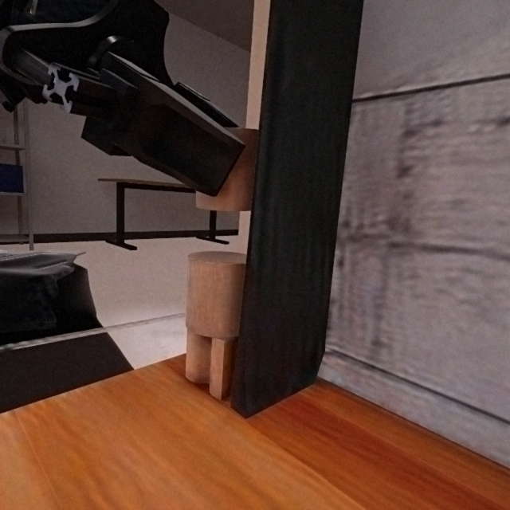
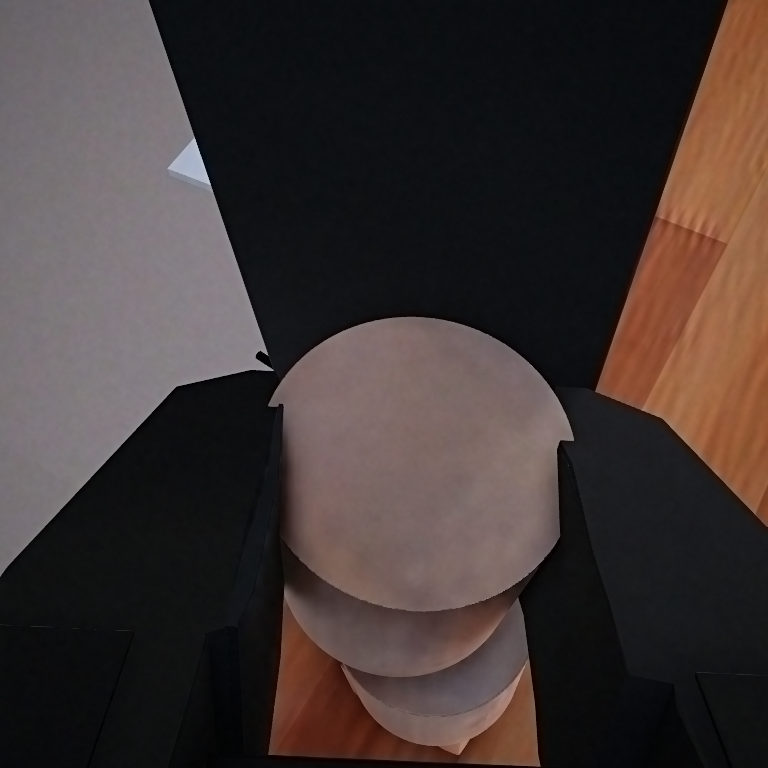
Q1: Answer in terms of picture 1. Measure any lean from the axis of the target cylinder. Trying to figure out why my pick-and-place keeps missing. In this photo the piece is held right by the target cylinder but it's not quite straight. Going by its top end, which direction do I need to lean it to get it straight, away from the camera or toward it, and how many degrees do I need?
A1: Away from the camera, 5°
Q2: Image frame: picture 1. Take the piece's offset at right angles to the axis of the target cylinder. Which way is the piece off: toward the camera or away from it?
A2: Away from the camera, 4 mm.
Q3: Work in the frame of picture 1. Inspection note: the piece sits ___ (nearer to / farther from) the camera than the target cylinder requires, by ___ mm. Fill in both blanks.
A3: Farther from, 4 mm
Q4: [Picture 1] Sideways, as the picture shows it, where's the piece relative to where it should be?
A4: Too far right
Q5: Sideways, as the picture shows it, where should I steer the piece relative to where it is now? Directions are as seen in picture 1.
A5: Further left
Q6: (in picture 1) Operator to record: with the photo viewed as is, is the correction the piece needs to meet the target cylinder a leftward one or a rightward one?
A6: Leftward
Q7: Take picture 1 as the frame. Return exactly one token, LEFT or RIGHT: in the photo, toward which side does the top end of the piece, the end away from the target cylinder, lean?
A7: LEFT
